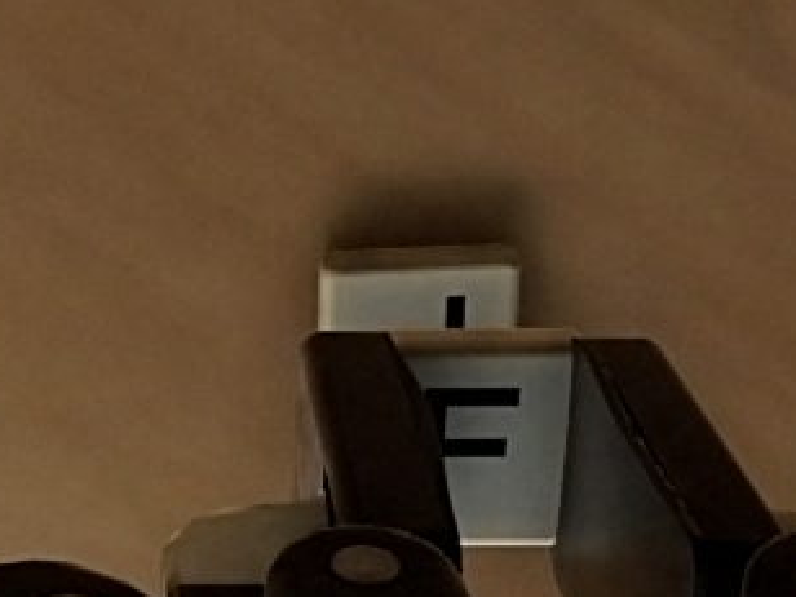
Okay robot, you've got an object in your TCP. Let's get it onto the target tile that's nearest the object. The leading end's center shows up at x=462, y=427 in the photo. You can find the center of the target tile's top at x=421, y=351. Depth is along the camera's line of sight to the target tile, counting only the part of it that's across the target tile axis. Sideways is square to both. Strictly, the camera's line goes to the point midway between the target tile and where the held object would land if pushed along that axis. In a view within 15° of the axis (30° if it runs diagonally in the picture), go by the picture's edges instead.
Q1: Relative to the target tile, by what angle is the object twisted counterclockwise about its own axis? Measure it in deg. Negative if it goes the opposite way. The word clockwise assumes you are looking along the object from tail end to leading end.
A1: -1
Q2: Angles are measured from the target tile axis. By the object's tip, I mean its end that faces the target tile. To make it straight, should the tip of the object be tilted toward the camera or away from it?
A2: The tip should be tilted 3° toward the camera.
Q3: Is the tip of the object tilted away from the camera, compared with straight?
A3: Yes
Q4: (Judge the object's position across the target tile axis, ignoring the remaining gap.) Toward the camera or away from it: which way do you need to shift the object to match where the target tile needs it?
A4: Away
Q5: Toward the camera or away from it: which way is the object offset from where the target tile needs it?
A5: Toward
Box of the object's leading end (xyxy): [346, 323, 583, 527]
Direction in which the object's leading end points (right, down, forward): [0.00, -0.35, 0.94]
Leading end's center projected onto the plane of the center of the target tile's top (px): x=409, y=311
